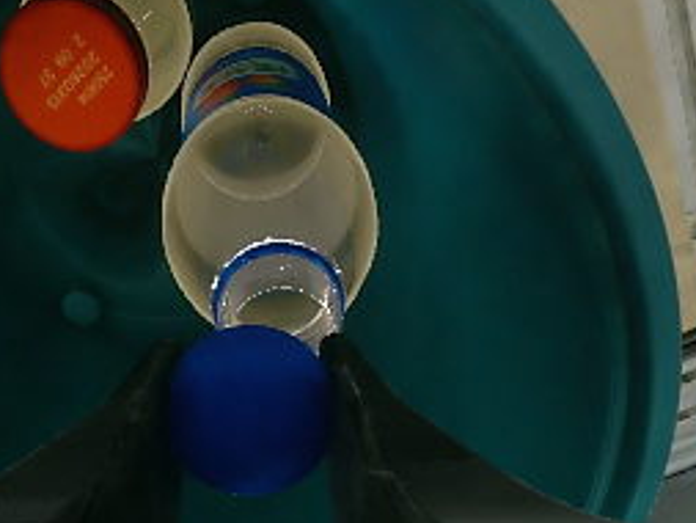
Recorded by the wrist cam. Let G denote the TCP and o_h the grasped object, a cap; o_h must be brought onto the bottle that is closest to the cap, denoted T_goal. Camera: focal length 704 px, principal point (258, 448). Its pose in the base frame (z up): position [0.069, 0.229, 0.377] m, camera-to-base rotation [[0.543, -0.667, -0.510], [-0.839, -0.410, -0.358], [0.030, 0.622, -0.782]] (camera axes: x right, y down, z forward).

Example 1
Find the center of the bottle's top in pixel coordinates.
(281, 336)
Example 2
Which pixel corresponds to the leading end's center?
(250, 397)
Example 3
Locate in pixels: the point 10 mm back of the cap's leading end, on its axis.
(250, 425)
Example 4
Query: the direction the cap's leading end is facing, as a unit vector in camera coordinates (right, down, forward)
[-0.02, -0.57, 0.82]
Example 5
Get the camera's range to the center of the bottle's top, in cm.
15.5 cm
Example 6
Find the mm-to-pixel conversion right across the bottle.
4.6
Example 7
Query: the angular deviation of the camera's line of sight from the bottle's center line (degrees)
30
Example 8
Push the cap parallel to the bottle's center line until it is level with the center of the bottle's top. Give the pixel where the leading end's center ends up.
(248, 336)
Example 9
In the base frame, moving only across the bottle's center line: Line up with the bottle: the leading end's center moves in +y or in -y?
-y
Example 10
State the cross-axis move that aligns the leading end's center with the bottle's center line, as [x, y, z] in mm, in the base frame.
[4.0, -6.1, 0.0]
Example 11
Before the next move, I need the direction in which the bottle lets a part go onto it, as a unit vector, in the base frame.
[0.00, 0.00, -1.00]
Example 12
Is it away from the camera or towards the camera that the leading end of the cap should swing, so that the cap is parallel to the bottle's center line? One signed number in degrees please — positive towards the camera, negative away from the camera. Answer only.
4
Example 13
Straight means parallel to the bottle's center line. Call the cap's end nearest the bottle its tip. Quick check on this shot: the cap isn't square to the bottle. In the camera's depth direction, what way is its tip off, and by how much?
Away from the camera, 4°
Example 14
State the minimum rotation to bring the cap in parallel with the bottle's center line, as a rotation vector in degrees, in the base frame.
[3, -3, 0]
